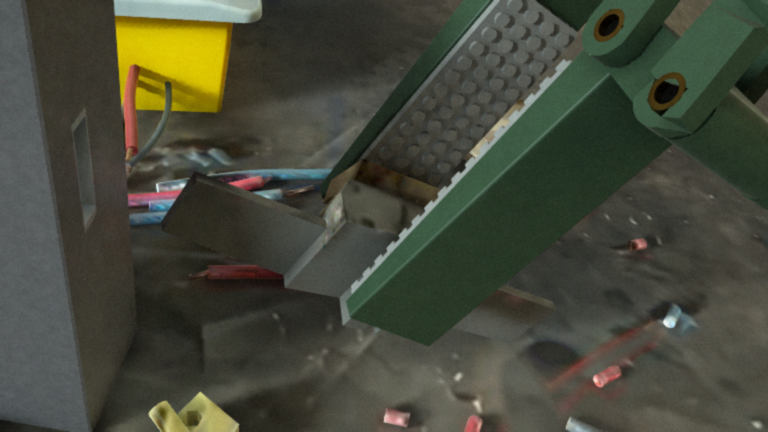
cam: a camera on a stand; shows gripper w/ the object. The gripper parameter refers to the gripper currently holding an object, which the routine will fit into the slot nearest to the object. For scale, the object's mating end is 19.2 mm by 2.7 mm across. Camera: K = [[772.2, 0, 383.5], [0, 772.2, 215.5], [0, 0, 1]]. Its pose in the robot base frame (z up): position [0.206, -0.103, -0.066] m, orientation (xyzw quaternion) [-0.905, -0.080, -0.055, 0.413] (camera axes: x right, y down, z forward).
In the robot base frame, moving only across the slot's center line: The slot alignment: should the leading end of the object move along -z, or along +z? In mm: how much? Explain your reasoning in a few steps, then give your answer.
Move down in the image ≈ -2.3 mm, along [0.01, -0.67, -0.74]
Move farther from the camera ≈ -20.7 mm, along [-0.01, 0.74, -0.67]
z: -2.3 × -0.74 + -20.7 × -0.67 = 15.6 mm
Final answer: 15.6 mm +z
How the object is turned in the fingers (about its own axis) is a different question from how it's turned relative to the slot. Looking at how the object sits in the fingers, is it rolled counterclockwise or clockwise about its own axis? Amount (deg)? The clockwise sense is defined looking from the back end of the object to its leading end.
11° counterclockwise
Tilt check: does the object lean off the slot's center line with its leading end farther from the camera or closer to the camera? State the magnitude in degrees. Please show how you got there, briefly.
If it were straight, the object would be seen about 77° from end-on
It's seen about 103° from end-on
Its back end leans 103 - 77 = 26° farther from the camera, so its leading end points closer to the camera
Final answer: 26° closer
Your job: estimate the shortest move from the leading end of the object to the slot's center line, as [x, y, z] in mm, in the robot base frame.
[0.2, -13.8, 15.6]
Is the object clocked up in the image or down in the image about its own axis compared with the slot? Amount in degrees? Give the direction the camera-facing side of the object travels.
5° down
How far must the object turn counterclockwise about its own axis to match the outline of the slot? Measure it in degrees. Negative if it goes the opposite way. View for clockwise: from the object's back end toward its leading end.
-5
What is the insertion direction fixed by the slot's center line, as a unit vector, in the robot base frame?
[-1.00, -0.01, 0.00]
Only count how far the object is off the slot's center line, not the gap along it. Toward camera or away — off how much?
20.7 mm away from the camera.
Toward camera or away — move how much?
20.7 mm toward the camera.
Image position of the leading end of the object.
[176, 201]
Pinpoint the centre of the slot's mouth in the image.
[85, 172]
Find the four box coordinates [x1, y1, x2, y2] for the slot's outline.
[73, 117, 94, 224]
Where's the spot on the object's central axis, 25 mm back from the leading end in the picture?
[283, 237]
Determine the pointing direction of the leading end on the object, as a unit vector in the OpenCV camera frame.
[-0.83, -0.31, -0.46]
